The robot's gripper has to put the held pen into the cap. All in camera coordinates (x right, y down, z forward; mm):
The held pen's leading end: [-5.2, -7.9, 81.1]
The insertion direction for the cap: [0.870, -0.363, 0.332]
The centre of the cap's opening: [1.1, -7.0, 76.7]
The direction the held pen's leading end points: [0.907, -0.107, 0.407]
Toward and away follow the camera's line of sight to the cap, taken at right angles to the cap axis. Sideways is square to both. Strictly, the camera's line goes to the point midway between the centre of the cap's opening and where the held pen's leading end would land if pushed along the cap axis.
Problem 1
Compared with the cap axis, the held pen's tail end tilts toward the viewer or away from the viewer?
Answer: Toward

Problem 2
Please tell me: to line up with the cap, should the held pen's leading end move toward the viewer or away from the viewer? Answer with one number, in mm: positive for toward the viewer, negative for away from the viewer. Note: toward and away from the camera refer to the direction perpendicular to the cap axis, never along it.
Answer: 6

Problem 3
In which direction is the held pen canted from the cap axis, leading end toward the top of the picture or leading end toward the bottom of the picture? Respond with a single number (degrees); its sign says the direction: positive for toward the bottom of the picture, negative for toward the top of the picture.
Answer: 15

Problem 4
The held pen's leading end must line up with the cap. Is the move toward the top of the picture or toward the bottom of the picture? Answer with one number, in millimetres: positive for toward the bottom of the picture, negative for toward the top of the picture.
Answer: 3
